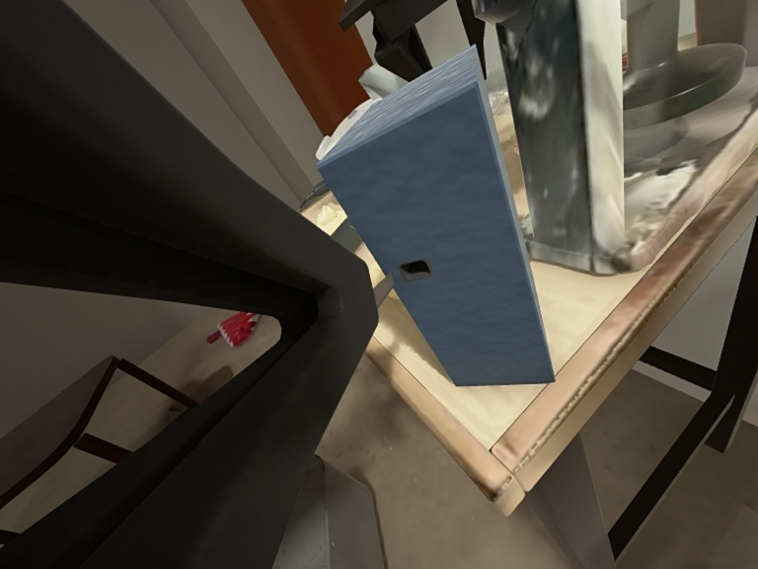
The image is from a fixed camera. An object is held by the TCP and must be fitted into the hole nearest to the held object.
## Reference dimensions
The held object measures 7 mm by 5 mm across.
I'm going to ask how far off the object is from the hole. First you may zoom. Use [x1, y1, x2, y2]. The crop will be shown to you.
[330, 220, 460, 350]
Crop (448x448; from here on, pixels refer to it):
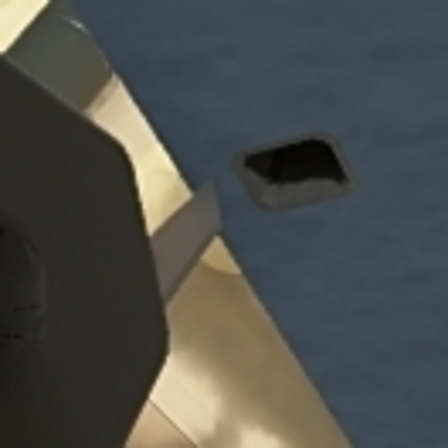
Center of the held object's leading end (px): (216, 179)
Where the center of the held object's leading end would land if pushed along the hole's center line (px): (218, 172)
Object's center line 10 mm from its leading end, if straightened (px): (191, 265)
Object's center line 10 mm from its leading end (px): (172, 245)
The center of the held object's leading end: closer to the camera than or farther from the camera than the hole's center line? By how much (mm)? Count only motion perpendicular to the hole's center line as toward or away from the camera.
2 mm farther
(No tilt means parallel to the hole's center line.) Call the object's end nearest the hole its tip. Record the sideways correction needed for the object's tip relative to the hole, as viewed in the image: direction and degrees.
Left, 10°
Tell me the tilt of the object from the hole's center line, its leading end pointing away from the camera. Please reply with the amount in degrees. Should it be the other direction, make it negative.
8
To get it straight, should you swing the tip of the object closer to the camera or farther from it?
closer
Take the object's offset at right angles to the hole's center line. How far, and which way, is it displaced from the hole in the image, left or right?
6 mm left
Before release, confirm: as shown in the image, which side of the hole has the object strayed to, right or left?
Left
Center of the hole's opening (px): (294, 173)
